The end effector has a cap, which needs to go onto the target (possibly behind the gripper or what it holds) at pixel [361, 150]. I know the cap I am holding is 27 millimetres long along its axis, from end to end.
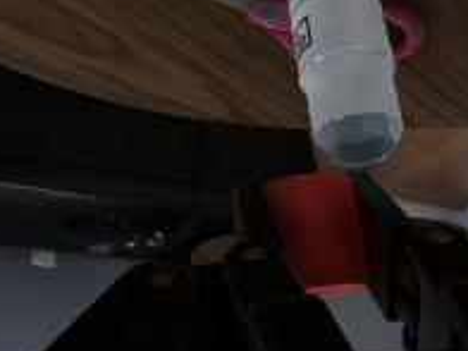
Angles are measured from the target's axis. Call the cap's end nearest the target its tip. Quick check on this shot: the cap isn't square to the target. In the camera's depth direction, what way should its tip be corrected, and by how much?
Away from the camera, 9°
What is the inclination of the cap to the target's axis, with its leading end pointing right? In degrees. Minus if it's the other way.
-1
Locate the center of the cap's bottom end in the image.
[302, 189]
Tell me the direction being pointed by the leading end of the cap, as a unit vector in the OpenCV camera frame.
[-0.09, -0.93, 0.35]
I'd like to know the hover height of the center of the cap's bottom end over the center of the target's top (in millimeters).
9.8 mm
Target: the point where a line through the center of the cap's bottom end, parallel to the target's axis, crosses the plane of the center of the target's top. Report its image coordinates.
[297, 156]
